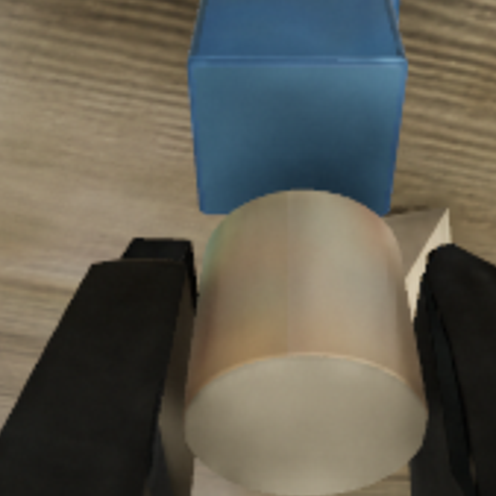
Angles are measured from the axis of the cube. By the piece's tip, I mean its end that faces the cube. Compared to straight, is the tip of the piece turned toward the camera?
No
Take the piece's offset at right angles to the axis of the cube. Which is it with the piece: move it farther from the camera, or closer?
Move it closer to the camera, 15.5 mm.
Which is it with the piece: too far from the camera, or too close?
Too far from the camera, 15.5 mm.
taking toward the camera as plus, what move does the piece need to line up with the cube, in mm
+15.5 mm
